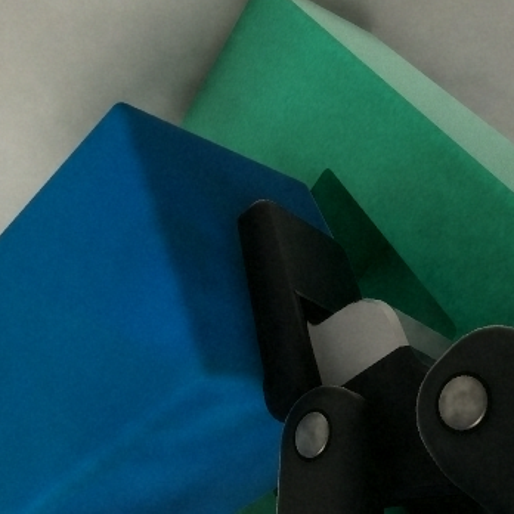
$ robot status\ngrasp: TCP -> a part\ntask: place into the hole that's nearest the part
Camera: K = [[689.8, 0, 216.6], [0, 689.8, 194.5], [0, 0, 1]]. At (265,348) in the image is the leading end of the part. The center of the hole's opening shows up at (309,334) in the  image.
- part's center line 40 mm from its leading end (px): (104,320)
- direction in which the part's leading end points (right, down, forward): [0.70, 0.26, 0.67]
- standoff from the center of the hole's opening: 8.4 mm
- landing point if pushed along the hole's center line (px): (297,355)
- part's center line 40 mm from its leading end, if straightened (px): (80,309)
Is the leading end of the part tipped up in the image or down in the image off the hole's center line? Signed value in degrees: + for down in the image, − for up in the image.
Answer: -1
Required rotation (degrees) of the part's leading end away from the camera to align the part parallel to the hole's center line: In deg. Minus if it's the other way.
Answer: -13
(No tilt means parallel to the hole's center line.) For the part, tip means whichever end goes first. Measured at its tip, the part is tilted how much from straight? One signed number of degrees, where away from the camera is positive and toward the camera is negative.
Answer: +13°
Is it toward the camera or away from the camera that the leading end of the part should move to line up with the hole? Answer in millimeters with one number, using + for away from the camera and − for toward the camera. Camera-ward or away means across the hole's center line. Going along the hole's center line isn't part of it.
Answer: -2.6
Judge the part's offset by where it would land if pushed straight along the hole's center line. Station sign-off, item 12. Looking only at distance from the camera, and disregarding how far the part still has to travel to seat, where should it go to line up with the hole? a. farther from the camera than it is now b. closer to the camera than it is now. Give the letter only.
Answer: b
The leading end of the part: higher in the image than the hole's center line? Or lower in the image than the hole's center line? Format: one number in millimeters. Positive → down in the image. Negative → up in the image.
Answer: 4.6
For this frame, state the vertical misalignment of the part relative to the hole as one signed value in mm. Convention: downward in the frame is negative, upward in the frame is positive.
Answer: -4.6 mm
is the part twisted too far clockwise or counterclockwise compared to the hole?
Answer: clockwise
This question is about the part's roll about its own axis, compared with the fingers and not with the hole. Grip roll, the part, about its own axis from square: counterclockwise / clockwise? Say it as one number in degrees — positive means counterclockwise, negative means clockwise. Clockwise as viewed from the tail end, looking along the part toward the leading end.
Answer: -1
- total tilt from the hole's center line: 13°
